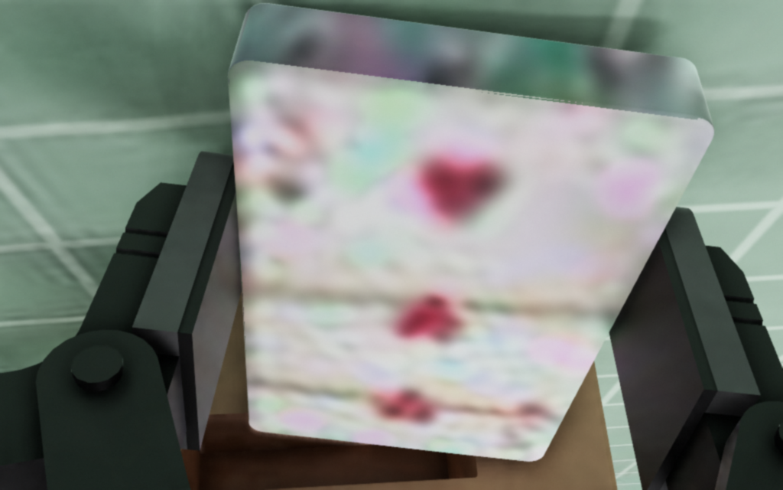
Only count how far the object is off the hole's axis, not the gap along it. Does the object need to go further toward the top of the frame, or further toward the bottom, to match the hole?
Further toward the bottom

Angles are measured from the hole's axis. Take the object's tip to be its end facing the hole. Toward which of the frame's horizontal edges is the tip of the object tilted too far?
Toward the bottom edge

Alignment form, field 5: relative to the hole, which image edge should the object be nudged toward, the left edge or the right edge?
Left edge

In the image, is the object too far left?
No

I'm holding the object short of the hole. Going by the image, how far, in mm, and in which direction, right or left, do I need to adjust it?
14.0 mm, left

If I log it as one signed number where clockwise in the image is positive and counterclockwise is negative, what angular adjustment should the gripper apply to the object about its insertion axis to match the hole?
-9°

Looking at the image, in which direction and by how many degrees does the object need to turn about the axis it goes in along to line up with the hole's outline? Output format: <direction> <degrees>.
counterclockwise 9

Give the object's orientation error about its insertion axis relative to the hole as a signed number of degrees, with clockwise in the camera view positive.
9°

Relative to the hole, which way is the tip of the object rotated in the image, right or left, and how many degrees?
Left, 2 degrees

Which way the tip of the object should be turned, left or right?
It should be turned to the right.
